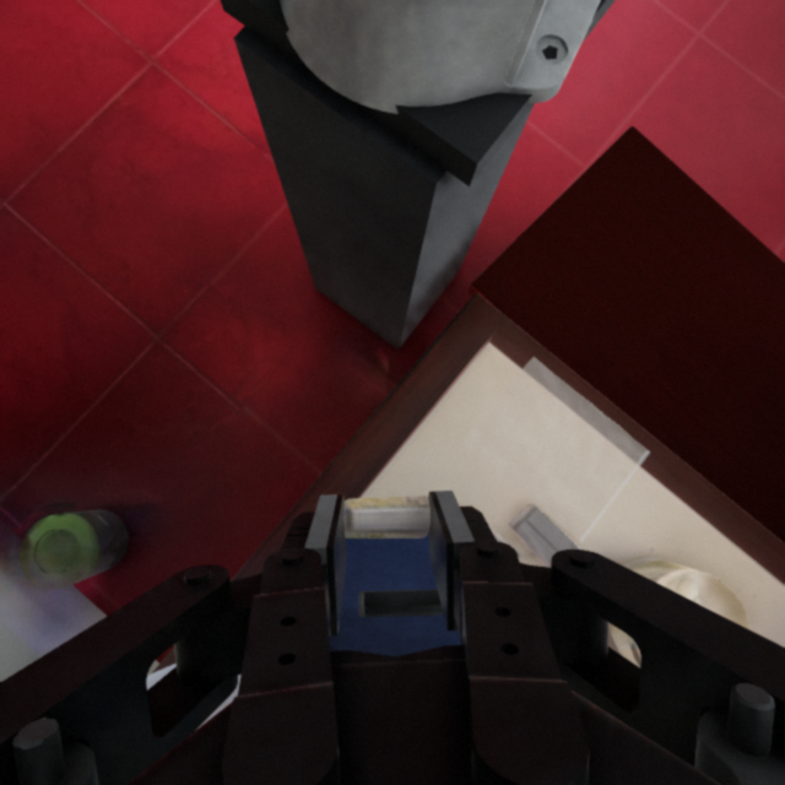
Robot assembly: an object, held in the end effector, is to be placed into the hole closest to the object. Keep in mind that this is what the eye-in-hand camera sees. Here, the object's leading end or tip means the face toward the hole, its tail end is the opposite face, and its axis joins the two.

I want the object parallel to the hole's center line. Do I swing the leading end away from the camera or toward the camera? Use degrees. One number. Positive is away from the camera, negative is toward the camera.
-2
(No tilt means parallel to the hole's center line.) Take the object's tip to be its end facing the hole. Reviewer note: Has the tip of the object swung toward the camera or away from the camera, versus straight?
The tip has swung 2° away from the camera.
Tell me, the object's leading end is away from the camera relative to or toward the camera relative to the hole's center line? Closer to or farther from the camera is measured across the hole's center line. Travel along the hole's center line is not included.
toward
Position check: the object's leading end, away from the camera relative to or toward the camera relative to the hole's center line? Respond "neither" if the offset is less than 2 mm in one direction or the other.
toward
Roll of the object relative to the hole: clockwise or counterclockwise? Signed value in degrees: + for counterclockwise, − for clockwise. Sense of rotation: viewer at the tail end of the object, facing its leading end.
2
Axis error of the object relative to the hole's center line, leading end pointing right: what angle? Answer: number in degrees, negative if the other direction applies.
0
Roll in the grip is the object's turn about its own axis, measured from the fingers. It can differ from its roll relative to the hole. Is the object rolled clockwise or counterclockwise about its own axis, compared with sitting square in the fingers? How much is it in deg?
counterclockwise, 2 degrees
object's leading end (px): (385, 534)
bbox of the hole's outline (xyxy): [363, 589, 457, 615]
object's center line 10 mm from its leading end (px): (385, 506)
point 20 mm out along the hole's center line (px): (410, 554)
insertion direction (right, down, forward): [-0.01, 0.93, 0.37]
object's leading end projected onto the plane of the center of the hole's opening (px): (385, 621)
